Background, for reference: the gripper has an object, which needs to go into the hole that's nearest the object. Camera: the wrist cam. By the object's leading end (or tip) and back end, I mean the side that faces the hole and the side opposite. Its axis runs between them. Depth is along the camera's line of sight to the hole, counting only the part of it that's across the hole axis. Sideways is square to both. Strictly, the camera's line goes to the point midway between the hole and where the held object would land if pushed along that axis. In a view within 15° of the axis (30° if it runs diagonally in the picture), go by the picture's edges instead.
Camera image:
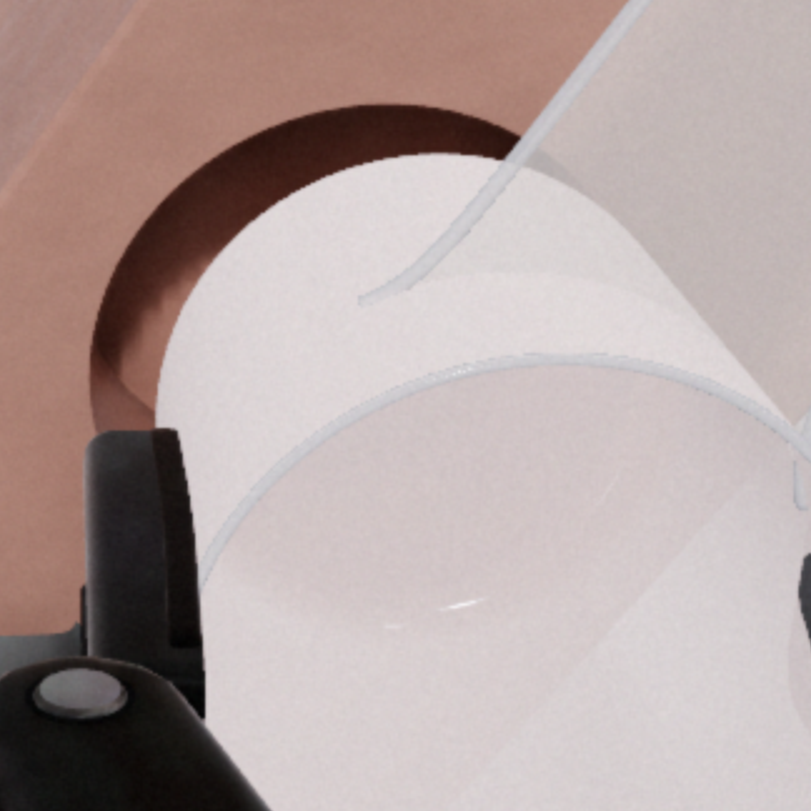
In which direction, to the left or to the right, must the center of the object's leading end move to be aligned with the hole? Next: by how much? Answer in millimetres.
3 mm left
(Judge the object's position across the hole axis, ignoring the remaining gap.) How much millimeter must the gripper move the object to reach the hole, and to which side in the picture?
3 mm to the left
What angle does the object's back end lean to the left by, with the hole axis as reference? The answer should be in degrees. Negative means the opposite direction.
1
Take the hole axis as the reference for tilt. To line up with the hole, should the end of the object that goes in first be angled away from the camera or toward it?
toward
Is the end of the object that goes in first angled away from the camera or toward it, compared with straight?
away
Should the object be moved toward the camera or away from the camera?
toward the camera
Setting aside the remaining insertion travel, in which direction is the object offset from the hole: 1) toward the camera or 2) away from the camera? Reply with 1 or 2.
2
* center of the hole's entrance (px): (365, 368)
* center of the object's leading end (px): (416, 395)
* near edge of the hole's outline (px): (265, 129)
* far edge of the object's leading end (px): (499, 599)
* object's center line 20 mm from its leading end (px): (457, 501)
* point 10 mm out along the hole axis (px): (387, 422)
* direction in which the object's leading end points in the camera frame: [-0.04, -0.43, 0.90]
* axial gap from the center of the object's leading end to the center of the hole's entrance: 2 mm
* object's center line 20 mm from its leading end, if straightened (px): (466, 511)
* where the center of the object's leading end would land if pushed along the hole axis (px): (411, 383)
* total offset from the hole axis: 4 mm
